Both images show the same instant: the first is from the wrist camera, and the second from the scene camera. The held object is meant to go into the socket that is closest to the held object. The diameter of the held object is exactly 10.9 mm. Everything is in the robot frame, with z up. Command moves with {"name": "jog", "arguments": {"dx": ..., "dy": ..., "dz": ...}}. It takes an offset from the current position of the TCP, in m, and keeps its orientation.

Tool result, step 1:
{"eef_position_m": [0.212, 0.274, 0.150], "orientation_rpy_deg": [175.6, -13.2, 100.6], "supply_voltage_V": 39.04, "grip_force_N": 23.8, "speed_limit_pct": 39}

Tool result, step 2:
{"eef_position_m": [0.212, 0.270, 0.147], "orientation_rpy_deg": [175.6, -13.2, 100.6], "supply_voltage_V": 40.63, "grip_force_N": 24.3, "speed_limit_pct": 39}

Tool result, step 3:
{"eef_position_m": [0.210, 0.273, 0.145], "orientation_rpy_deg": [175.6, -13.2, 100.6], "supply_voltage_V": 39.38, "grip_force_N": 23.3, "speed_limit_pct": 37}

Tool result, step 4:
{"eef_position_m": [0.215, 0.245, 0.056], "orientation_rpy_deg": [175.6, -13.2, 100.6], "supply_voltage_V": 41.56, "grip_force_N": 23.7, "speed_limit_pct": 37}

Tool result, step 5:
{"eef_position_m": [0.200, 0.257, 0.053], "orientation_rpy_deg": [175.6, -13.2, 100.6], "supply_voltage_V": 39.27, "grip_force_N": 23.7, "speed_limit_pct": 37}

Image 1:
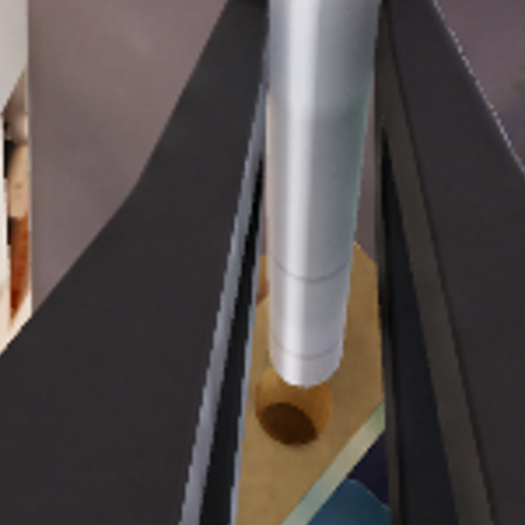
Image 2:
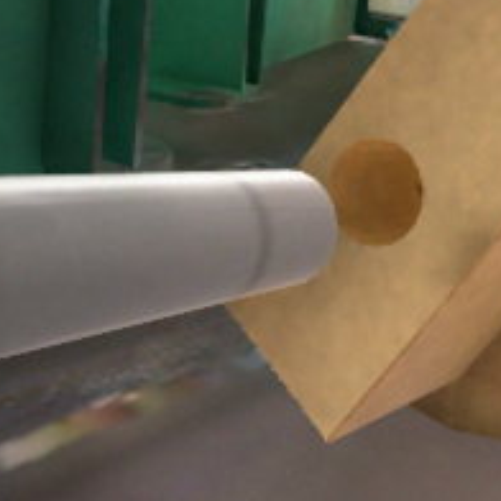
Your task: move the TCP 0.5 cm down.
{"name": "jog", "arguments": {"dx": 0.000, "dy": 0.000, "dz": -0.005}}

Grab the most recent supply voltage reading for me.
39.27 V

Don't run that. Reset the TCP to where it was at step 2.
{"name": "jog", "arguments": {"dx": 0.012, "dy": 0.013, "dz": 0.094}}
